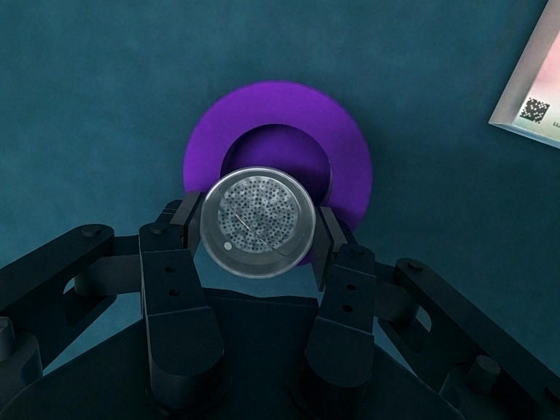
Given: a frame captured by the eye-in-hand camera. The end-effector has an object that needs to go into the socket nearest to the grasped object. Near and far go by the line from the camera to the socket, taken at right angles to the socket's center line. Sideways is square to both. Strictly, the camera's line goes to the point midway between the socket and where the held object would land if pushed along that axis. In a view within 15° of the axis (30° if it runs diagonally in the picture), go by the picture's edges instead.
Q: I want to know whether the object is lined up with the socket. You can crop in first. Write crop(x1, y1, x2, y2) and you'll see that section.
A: crop(120, 40, 420, 340)
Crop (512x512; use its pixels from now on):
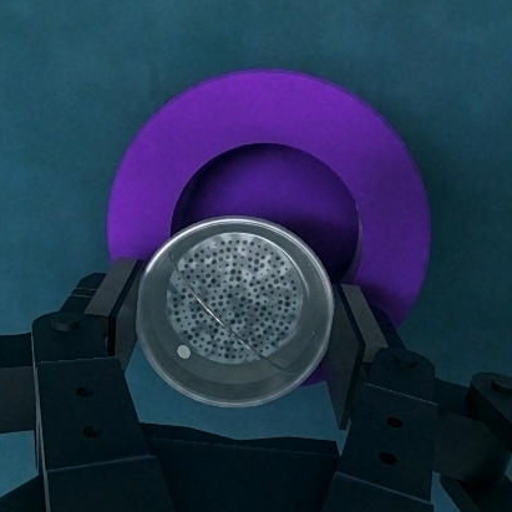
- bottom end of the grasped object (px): (235, 300)
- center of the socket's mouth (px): (265, 242)
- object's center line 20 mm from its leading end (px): (235, 322)
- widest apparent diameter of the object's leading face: 150 px
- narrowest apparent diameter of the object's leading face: 143 px
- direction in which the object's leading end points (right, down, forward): [-0.07, -0.26, 0.96]
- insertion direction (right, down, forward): [0.08, -0.28, 0.96]
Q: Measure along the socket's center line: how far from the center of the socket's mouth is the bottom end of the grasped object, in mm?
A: Can't tell exactly from nearly end-on: probably 0 to 9 mm. A look from the side would help.
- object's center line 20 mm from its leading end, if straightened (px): (224, 324)
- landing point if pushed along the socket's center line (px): (236, 297)
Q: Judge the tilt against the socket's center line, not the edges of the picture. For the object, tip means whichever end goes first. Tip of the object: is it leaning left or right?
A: Left.
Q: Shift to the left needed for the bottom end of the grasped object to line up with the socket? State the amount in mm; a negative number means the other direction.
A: -1
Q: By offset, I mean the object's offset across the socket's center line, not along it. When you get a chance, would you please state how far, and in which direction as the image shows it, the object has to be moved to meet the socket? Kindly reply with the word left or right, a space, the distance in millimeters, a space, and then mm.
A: right 1 mm
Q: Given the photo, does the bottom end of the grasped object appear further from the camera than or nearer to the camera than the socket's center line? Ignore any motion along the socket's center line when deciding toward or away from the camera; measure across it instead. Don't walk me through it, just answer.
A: further
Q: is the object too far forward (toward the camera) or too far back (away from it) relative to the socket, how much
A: too far back, 18 mm
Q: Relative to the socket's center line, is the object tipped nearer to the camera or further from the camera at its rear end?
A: nearer
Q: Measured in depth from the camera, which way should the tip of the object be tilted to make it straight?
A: Toward the camera
